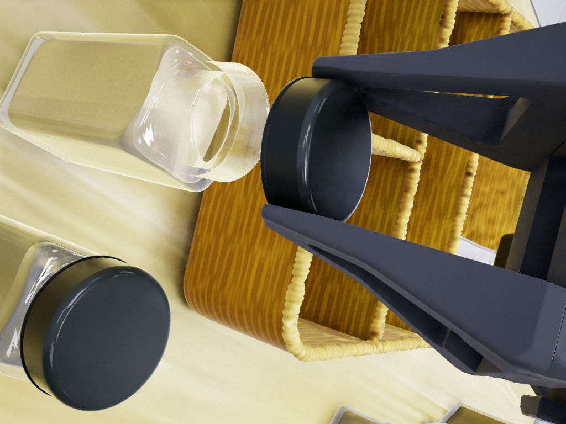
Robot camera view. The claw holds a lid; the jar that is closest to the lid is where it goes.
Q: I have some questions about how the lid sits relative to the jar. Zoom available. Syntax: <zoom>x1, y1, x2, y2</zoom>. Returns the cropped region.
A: <zoom>90, 0, 390, 300</zoom>
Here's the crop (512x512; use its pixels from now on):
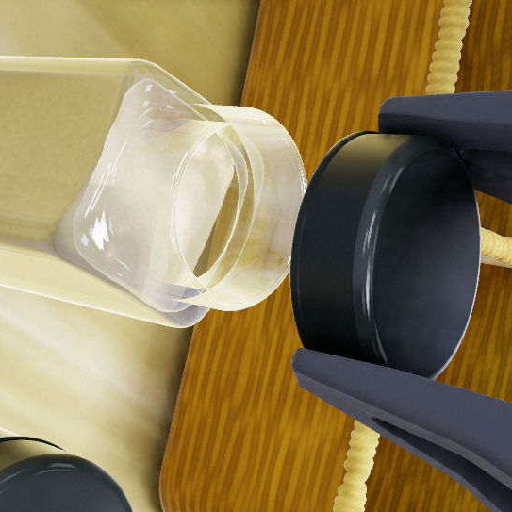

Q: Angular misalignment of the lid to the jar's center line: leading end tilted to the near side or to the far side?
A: near side

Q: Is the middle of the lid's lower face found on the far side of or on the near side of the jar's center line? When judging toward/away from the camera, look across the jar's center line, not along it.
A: far side

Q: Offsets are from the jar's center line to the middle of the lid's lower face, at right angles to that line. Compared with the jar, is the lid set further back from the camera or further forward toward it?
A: Further back

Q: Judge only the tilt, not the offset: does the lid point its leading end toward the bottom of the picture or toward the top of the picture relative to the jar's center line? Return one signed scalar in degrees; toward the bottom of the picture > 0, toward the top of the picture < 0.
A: 3

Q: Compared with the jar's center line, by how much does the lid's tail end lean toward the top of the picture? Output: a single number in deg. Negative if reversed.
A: 3

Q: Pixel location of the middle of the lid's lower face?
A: (359, 259)

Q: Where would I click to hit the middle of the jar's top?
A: (244, 211)

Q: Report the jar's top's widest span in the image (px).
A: 204

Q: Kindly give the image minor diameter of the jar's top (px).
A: 143

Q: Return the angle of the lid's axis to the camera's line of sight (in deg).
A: 60

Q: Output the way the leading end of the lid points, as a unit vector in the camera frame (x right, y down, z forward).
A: [-0.84, -0.13, 0.52]

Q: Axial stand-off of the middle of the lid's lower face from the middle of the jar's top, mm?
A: 26.8 mm

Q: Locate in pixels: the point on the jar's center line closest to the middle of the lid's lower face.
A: (355, 228)

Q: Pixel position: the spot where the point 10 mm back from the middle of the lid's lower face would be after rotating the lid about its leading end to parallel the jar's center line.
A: (406, 267)

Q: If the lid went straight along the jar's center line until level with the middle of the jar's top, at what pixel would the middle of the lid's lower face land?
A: (249, 240)
